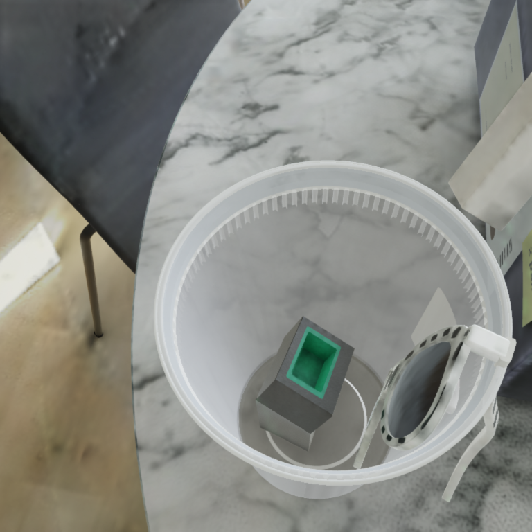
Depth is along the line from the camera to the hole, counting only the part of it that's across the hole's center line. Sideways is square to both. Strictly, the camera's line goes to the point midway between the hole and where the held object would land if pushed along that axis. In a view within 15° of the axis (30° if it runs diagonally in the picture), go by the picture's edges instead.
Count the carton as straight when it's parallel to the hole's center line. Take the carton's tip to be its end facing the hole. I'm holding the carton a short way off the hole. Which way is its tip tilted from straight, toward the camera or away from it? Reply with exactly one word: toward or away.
toward

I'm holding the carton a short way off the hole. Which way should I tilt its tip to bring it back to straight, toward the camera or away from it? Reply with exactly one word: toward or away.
away

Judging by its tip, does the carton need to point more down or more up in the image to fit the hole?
up

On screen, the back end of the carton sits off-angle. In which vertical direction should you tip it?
Down
